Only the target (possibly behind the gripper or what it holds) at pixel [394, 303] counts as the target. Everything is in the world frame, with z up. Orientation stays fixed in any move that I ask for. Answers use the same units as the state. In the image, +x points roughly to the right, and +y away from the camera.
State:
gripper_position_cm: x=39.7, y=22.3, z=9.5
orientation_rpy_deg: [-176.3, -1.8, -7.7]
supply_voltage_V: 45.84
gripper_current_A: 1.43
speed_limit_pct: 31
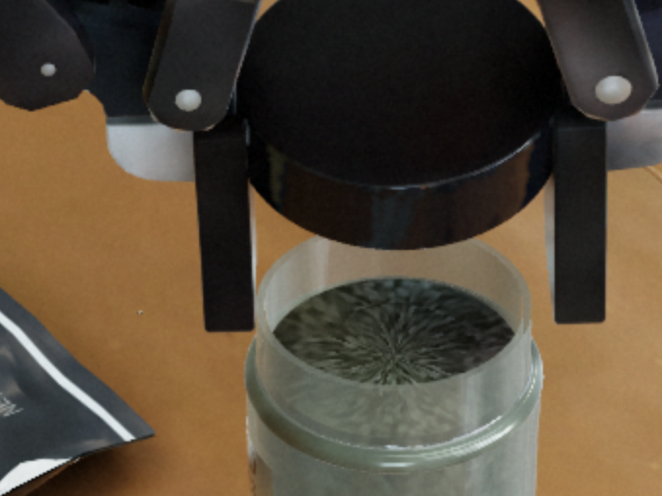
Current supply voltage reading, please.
45.84 V

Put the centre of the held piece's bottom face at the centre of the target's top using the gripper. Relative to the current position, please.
x=0.1, y=0.7, z=-3.5

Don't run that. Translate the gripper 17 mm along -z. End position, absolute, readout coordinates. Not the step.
x=39.7, y=22.3, z=7.8
